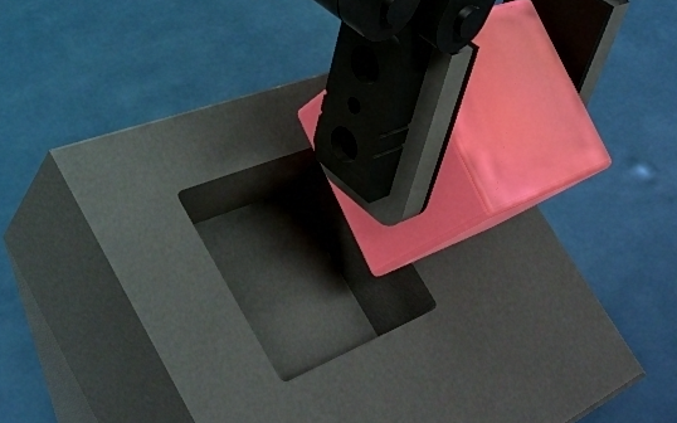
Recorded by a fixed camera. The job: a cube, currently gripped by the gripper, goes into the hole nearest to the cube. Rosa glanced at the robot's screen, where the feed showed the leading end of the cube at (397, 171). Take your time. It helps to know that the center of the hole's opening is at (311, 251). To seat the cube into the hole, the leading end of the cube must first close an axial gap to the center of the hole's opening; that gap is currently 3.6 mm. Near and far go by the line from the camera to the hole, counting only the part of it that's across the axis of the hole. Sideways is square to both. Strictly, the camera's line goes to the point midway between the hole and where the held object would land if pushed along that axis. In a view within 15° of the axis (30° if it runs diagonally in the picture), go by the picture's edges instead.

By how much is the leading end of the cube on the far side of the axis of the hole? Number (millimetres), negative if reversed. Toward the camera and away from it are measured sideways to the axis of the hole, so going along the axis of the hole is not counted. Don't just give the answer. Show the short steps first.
Leading end at (397, 171), hole at (311, 251)
Gap along the axis ≈ 3.6 mm
Pushed straight in, it lands at (388, 180)
Its miss has a component of 104.7 px farther from the camera
Scale that way ≈ 3.83 px/mm
Offset = 104.7 / 3.83 = 27.3 mm
Final answer: 27.3
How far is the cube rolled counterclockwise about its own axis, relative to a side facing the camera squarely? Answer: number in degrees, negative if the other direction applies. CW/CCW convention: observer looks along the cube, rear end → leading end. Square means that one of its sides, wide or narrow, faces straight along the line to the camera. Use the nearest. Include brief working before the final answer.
Across its leading end, its midline runs from (359, 93) to (435, 251)
Square to the camera, that would run from (349, 97) to (445, 246)
So it's rolled about 9° clockwise
Final answer: -9
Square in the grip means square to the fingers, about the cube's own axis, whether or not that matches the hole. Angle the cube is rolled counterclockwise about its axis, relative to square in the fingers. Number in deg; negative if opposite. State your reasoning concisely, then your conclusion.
Across its leading end, its midline runs from (359, 93) to (435, 251)
Square in the fingers, that would run from (358, 93) to (436, 251)
So it's rolled about 1° clockwise
Final answer: -1
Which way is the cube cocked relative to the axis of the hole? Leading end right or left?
left
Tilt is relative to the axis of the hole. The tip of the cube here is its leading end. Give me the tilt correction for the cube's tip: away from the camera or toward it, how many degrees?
Toward the camera, 2°
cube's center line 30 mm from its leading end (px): (491, 111)
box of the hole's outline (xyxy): [174, 138, 438, 384]
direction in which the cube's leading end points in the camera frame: [-0.54, 0.36, 0.76]
